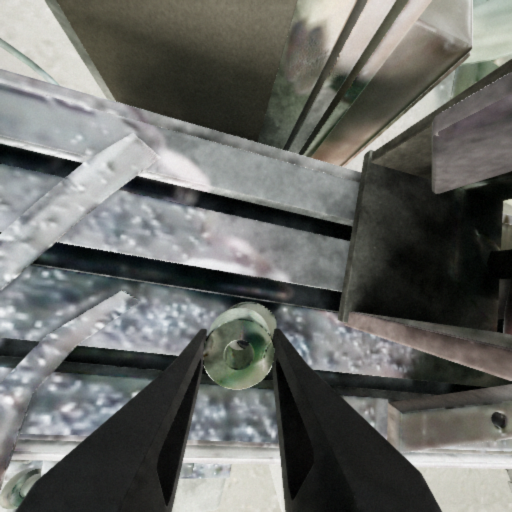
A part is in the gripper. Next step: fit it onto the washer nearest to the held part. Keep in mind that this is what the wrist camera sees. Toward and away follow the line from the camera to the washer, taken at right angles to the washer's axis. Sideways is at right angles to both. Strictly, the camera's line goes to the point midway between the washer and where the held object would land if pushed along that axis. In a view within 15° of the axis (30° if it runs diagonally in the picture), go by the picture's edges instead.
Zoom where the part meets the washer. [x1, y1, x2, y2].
[150, 260, 300, 410]
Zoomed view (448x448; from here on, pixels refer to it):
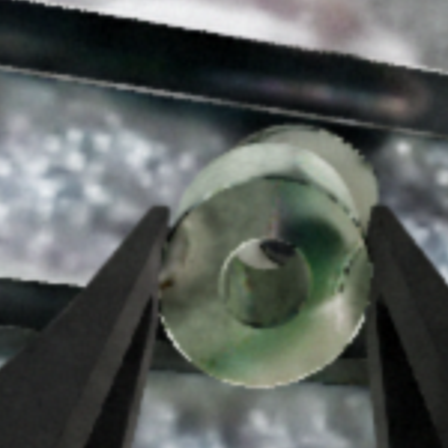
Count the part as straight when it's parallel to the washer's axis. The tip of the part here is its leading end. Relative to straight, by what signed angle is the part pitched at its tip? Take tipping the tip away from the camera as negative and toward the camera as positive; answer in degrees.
+6°
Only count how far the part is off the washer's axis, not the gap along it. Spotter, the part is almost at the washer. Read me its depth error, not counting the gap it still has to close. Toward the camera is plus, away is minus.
+4.8 mm
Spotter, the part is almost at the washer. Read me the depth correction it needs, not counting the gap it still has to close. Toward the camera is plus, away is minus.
-4.8 mm
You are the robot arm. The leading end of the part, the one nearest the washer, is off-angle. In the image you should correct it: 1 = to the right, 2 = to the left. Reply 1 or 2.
2
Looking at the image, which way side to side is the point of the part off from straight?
Right
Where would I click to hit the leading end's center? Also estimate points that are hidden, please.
(266, 232)
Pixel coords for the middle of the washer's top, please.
(296, 227)
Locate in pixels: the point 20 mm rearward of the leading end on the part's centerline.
(265, 281)
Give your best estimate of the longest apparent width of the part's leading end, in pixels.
186 px
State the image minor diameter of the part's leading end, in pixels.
176 px
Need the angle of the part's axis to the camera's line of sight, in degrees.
25 degrees
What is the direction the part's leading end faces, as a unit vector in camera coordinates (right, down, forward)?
[-0.08, -0.04, 1.00]
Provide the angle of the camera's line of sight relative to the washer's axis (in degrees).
18 degrees
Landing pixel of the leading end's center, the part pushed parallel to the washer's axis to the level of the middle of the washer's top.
(263, 220)
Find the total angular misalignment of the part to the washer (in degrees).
10 degrees
